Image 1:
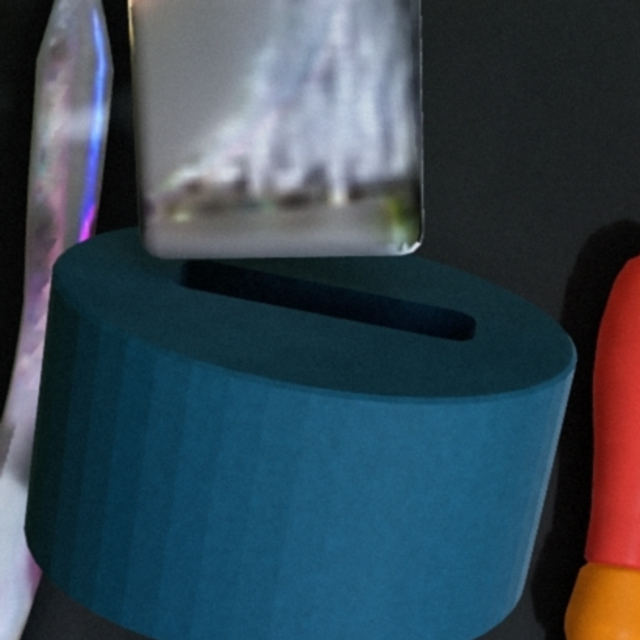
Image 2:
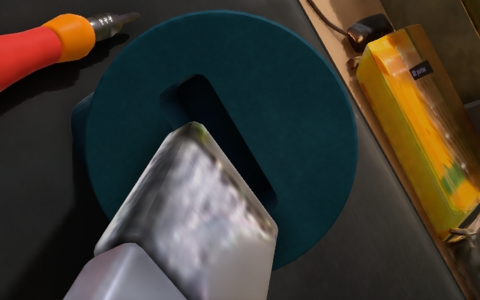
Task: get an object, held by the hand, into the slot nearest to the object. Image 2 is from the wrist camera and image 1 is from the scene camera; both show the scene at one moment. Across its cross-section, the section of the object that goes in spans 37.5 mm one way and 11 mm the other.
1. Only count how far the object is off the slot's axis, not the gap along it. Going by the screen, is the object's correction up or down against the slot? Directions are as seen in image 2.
The correction is up on the screen.
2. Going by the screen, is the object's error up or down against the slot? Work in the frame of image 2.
The error is down on the screen.
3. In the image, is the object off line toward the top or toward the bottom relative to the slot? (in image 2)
Toward the bottom
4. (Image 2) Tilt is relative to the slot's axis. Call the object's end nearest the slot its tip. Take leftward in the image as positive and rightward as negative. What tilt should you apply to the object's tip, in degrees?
6.2°
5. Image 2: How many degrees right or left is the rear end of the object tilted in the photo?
6.2° left.
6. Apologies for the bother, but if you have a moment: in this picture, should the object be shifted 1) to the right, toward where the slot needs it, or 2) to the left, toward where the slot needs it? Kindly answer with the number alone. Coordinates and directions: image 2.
2
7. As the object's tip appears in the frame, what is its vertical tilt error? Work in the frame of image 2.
Tip tilted up
